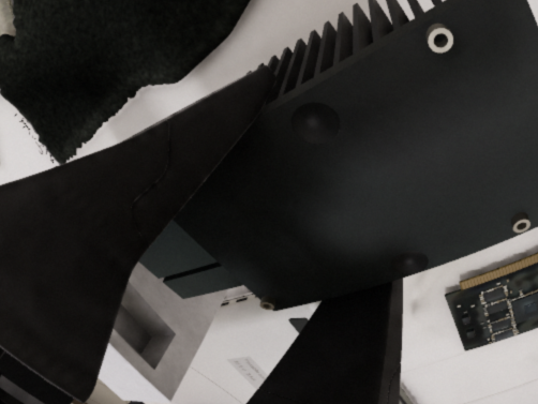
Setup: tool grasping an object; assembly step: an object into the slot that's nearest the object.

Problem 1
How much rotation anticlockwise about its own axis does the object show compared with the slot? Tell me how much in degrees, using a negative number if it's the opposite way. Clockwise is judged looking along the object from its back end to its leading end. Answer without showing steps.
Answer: +10

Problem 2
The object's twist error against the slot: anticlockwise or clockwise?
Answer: The twist error is anticlockwise.

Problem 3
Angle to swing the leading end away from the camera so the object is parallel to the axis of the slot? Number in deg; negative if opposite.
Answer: -4

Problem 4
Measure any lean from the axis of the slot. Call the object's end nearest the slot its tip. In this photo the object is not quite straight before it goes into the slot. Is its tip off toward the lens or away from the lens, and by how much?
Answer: Away from the lens, 4°

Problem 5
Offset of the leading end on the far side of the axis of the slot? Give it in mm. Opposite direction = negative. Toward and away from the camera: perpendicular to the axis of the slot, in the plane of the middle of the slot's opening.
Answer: -3.4

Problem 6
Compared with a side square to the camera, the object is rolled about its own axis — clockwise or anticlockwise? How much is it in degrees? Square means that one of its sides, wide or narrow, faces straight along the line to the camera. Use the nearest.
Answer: anticlockwise, 31°

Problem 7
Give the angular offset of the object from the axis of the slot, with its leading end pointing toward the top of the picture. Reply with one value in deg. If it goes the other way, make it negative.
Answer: 0
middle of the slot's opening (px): (124,307)
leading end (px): (142,235)
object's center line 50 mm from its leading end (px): (240,194)
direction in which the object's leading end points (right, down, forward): [-0.72, 0.43, 0.54]
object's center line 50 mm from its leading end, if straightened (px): (246,193)
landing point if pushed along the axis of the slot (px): (100,252)
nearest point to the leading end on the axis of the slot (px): (169,298)
